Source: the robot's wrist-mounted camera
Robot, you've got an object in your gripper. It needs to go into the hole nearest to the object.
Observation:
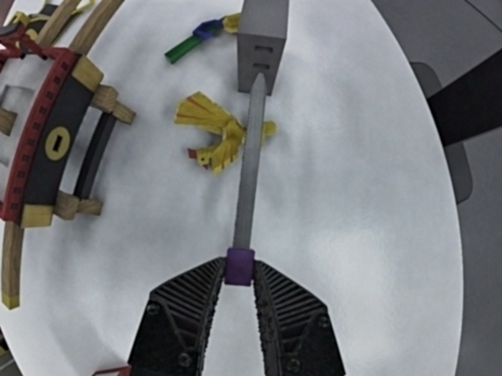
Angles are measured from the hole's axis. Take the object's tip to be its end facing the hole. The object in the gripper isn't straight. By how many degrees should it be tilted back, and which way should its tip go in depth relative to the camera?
3°, tip toward the camera

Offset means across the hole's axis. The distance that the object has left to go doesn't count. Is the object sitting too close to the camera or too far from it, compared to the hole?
Too far
